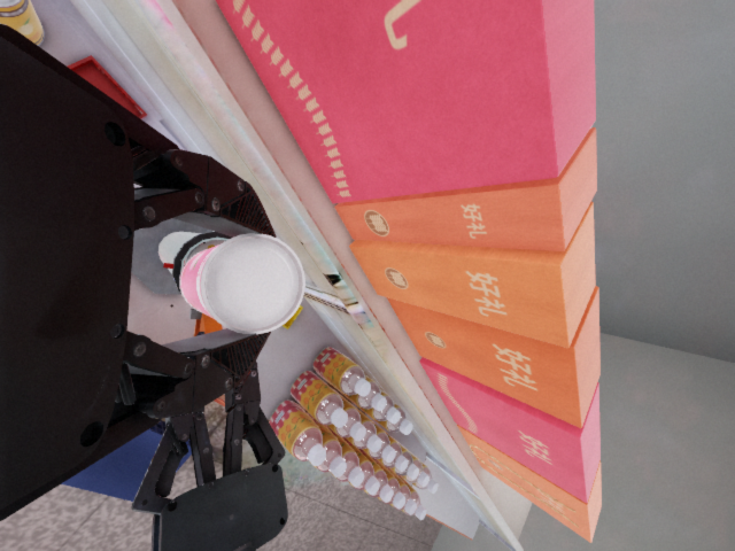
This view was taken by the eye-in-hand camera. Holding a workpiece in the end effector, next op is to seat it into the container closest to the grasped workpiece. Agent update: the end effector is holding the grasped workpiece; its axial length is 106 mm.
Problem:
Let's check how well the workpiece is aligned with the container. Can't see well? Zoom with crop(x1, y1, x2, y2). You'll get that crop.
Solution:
crop(130, 190, 290, 350)
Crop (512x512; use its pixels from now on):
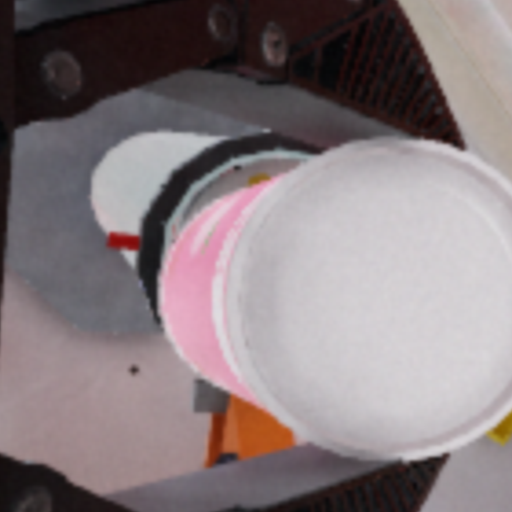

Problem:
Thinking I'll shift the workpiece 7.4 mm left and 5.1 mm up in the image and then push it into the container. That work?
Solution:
No. That move goes the wrong way. Swing the workpiece's back end 8° down in the image, pivoting on its leading end. Shift the workpiece 7.4 mm right and 5.1 mm up in the image. Then guide it straight in.
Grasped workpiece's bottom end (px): [286, 291]
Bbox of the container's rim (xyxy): [164, 152, 396, 360]
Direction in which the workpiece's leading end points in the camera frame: [-0.64, 0.00, 0.77]
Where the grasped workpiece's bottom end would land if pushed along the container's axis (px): [264, 276]
